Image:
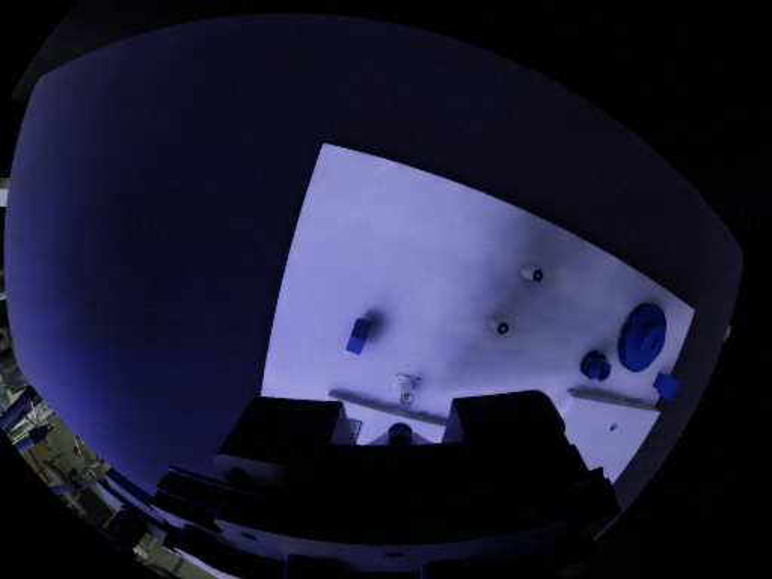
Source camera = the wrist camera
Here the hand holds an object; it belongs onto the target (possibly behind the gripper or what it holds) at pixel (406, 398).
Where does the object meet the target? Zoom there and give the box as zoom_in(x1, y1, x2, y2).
zoom_in(330, 350, 490, 510)
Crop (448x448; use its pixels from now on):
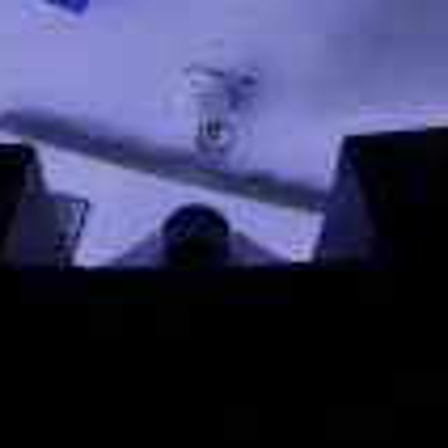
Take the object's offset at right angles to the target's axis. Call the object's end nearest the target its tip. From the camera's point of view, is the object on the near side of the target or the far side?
The far side.
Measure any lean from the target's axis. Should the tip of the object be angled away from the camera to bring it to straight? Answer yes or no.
no
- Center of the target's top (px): (214, 137)
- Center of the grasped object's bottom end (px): (196, 232)
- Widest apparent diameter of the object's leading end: 70 px
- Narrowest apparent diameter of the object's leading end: 58 px
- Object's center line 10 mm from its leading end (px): (196, 256)
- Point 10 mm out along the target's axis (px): (216, 161)
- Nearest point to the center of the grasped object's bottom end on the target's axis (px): (219, 203)
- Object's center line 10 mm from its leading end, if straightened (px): (197, 262)
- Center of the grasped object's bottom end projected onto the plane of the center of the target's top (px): (193, 165)
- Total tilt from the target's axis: 9°
